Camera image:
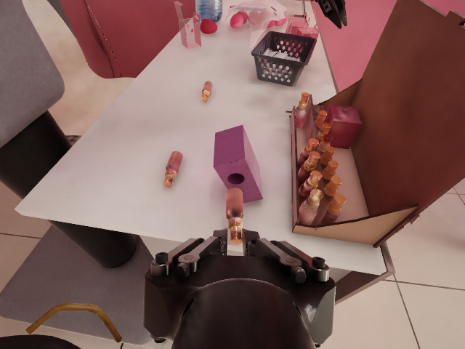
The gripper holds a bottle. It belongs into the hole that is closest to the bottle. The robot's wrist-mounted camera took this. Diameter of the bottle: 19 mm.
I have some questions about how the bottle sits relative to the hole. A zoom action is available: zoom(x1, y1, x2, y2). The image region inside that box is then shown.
zoom(180, 140, 300, 260)
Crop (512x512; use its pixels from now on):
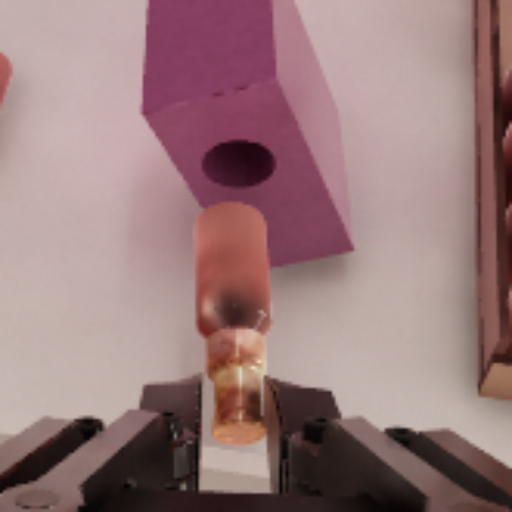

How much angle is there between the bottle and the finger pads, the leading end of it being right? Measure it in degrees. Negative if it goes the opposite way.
-3

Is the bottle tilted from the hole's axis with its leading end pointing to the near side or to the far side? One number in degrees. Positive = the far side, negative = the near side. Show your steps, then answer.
Leading end at (229, 220)
50 mm back along its center line: (237, 397)
If it were straight, that would be at (232, 396)
The difference has a component of 1.5 px to the far side
At about 1.95 px/mm, that's 1.5 / 1.95 = 0.8 mm
Its tail end leans asin(0.8 / 50) = 1° that way, so its leading end points to the near side
So: -1

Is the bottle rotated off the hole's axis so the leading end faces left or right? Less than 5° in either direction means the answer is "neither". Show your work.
Leading end at (229, 220)
50 mm back along its center line: (237, 397)
If it were straight, that would be at (232, 396)
The difference has a component of 4.5 px right
At about 4.34 px/mm, that's 4.5 / 4.34 = 1.0 mm
Its tail end leans asin(1.0 / 50) = 1° that way, so its leading end points left
So: neither

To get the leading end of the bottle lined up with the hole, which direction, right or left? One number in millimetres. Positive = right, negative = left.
+2.8

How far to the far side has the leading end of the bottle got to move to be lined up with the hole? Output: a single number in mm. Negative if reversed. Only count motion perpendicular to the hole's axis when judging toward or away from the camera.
-6.7

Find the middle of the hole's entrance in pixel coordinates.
(238, 164)

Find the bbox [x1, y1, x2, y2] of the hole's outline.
[201, 140, 275, 187]

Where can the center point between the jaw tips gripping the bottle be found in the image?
(233, 384)

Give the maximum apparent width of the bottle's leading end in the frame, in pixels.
70

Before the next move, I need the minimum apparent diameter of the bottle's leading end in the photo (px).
40

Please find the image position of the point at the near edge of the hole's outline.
(238, 140)

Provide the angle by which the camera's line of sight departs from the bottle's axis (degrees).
55

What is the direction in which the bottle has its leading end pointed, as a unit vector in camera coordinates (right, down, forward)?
[-0.03, -0.77, 0.64]

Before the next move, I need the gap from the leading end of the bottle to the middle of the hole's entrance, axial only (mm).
13.3

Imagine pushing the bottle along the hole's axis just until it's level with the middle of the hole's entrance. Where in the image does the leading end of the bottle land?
(228, 180)

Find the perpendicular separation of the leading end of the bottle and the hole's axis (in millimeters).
7.3
